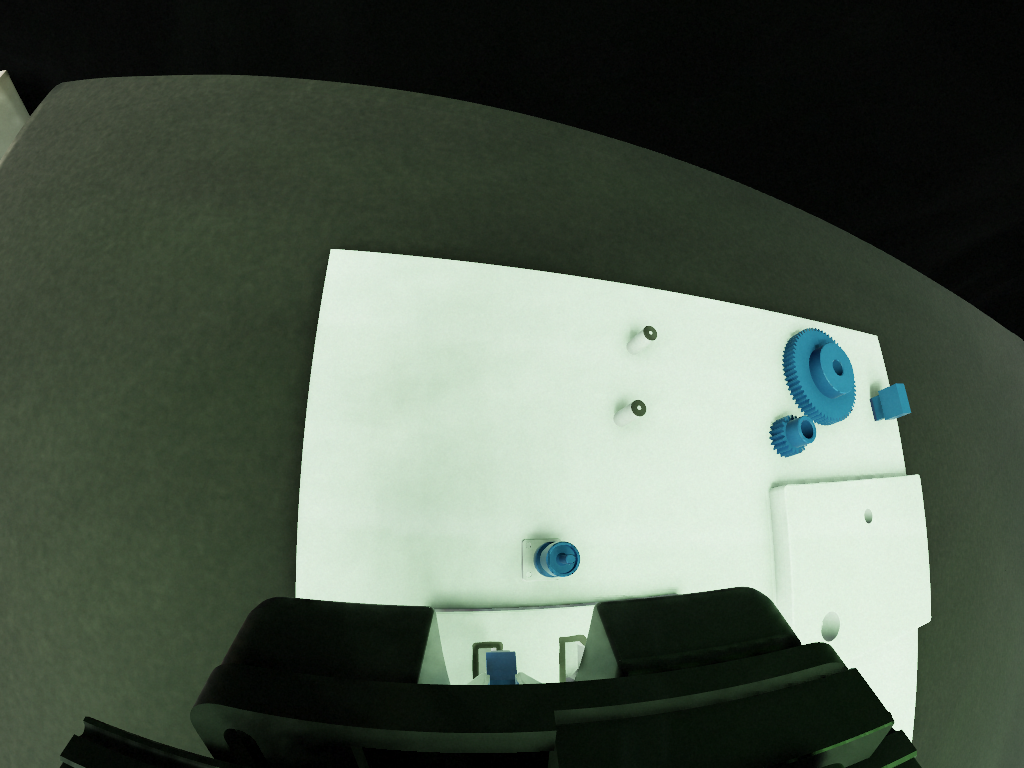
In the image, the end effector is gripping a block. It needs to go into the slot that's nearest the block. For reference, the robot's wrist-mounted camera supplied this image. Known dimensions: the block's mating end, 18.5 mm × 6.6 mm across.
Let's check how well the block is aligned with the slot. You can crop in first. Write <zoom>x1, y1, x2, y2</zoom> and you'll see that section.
<zoom>450, 610, 560, 720</zoom>
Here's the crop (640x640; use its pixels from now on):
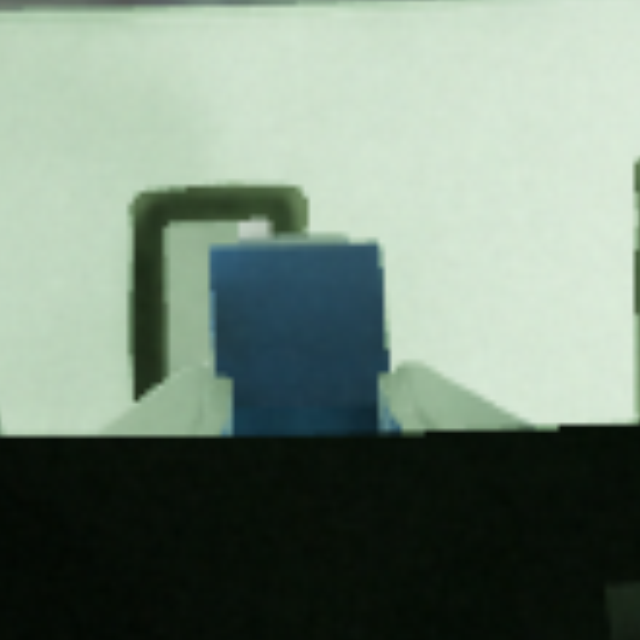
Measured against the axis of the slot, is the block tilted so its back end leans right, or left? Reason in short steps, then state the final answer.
Leading end at [296, 380]
10 mm back along its center line: [300, 420]
If it were straight, that would be at [338, 418]
The difference has a component of 37.4 px left
At about 17.35 px/mm, that's 37.4 / 17.35 = 2.2 mm
Its back end leans asin(2.2 / 10) = 13° that way, so its leading end points right
Answer: left
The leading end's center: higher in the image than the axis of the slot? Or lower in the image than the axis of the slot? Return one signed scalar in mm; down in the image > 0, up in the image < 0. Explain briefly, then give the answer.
Leading end at [296, 380], slot at [221, 355]
Gap along the axis ≈ 24.1 mm
Pushed straight in, it lands at [212, 303]
Its miss has a component of 52.8 px up in the image
Scale that way ≈ 13.84 px/mm
Offset = 52.8 / 13.84 = 3.8 mm
Answer: -3.8
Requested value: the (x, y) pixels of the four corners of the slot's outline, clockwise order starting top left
[164, 222], [273, 218], [277, 484], [168, 491]
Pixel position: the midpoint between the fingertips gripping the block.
[295, 426]
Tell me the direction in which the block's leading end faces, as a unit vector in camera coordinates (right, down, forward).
[-0.04, 0.33, 0.94]
